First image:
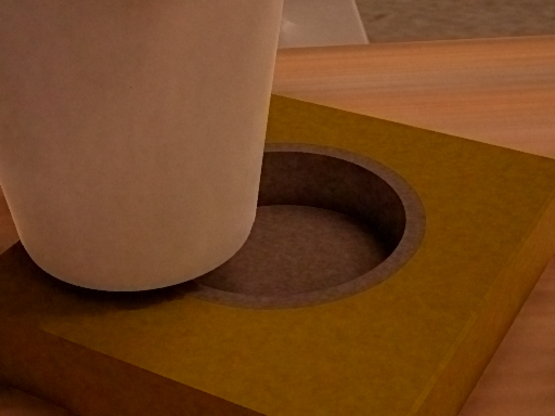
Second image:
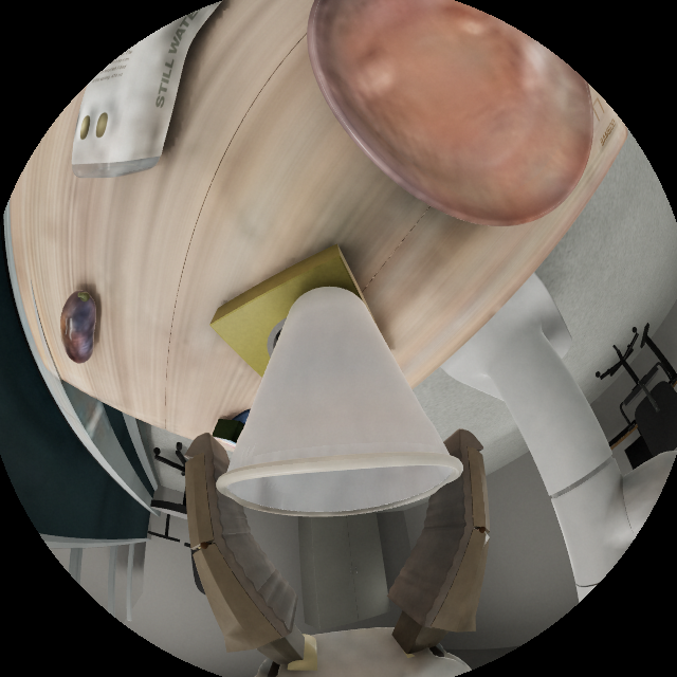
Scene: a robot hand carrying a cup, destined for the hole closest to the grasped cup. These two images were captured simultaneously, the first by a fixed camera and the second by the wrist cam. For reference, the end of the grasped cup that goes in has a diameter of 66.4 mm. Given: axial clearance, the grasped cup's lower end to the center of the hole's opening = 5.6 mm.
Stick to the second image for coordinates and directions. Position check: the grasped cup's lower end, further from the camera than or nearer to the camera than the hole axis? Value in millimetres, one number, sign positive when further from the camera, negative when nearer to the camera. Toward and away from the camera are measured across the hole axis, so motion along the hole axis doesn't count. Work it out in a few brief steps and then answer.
The second image: leading end at (328, 320), hole at (313, 349)
The first image: leading end at (139, 221), hole at (276, 216)
Let g be the gap along the axis, d the offset away from the second image's camera, and s the offset to the right in the second image
s ≈ 13.2 mm
In the second image it looks -21.7 mm out along the axis: 0.69 g + 0.72 d - 0.03 s = -21.7
In the first image it looks -36.3 mm across the axis (right is positive): 0.83 d - 0.55 s = -36.3
Solving: g = 5.6 mm, d = -35.0 mm
Final answer: -35.0
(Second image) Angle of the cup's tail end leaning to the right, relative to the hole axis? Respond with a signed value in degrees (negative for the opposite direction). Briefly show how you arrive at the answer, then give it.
Leading end at (328, 320)
50 mm back along its center line: (332, 370)
If it were straight, that would be at (333, 370)
The difference has a component of 1.0 px to the left
At about 1.63 px/mm, that's 1.0 / 1.63 = 0.6 mm
Its tail end leans asin(0.6 / 50) = 1° that way, so its leading end points to the right
Final answer: -1
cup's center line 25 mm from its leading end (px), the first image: (130, 139)
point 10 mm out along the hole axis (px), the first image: (275, 185)
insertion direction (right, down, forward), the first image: [0.03, 0.84, 0.55]
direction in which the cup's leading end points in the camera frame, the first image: [0.02, 0.83, 0.55]
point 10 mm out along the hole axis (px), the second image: (313, 357)
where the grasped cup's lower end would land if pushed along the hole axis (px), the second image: (328, 316)
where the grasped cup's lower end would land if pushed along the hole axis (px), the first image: (141, 238)
